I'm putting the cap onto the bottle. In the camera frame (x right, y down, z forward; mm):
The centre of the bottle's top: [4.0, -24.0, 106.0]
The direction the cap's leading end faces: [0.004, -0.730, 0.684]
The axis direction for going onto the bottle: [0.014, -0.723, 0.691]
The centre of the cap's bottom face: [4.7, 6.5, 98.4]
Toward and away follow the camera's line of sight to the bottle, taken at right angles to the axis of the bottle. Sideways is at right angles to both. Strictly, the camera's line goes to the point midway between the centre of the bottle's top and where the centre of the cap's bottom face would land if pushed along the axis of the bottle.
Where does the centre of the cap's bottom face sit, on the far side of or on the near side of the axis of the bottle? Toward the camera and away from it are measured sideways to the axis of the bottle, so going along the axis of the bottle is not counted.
far side
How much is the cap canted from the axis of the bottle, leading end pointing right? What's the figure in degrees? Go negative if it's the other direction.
-0.6
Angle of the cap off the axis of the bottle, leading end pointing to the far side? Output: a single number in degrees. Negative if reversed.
-0.6
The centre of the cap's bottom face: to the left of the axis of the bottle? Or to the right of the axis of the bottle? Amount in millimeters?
0 mm
